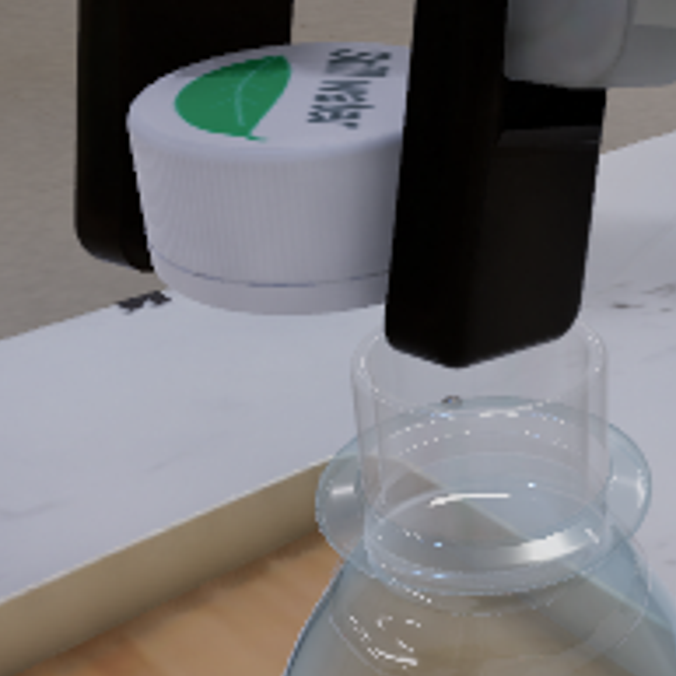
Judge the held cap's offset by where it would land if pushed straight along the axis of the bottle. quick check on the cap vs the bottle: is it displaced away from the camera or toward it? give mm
away from the camera, 8 mm
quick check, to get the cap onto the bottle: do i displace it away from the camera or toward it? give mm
toward the camera, 8 mm
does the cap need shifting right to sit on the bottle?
yes
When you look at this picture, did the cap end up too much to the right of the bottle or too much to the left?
left
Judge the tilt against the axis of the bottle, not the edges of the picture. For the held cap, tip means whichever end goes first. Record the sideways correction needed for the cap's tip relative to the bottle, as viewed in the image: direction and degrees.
Left, 2°
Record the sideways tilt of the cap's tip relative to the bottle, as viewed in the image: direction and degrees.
Right, 2°
